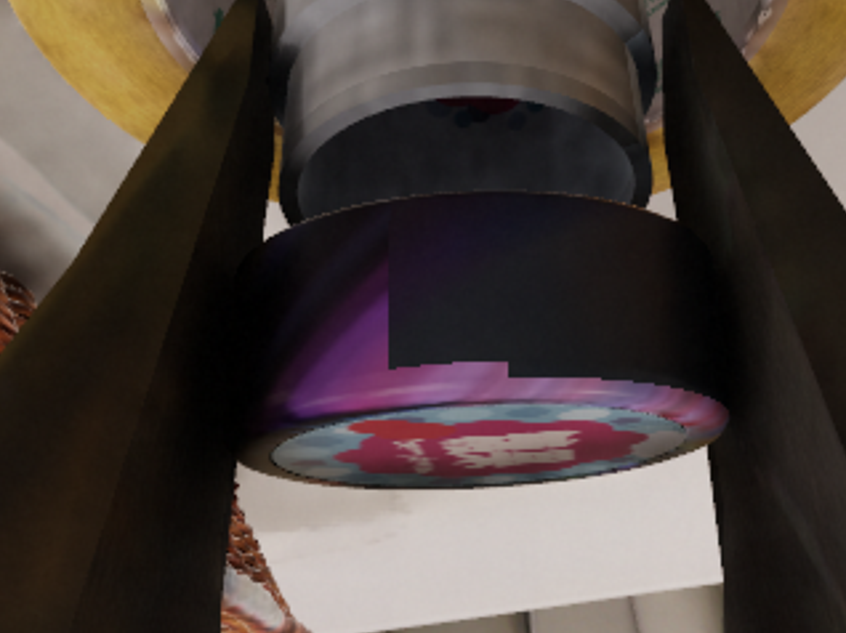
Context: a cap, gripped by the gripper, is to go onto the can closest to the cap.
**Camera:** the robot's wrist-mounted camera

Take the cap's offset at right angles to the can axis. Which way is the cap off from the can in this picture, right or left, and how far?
Right, 0.7 mm

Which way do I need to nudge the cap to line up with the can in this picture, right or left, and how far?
Left, 0.7 mm

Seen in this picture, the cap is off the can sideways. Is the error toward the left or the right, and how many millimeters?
Toward the right, 0.7 mm

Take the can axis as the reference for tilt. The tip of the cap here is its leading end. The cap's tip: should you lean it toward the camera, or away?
away

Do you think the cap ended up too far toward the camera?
No
